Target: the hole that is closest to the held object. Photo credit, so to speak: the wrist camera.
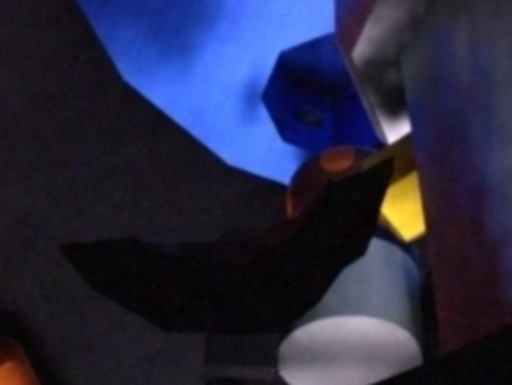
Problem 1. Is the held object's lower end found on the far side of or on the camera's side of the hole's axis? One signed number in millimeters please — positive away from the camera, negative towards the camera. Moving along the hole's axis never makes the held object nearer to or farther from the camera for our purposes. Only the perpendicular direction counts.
11.5
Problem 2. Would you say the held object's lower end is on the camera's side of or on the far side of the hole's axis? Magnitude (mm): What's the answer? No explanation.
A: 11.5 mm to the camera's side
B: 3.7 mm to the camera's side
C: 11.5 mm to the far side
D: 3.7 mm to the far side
C
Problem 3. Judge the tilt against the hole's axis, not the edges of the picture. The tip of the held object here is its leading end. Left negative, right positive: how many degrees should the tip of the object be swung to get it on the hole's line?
-1.5°
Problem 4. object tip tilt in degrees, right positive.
1.5
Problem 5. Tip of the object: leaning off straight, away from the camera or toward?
Toward
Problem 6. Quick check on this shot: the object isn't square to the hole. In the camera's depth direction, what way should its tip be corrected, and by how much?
Away from the camera, 10.4°
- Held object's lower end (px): [350, 187]
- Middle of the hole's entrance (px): [332, 98]
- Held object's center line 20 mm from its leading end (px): [350, 293]
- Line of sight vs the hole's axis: 27.6 degrees
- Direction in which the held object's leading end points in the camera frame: [0.00, -0.72, 0.69]
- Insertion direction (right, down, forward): [-0.02, -0.58, 0.81]
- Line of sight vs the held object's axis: 43.4 degrees
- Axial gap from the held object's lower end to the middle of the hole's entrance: 5.5 mm
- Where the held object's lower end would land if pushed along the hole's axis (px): [350, 167]
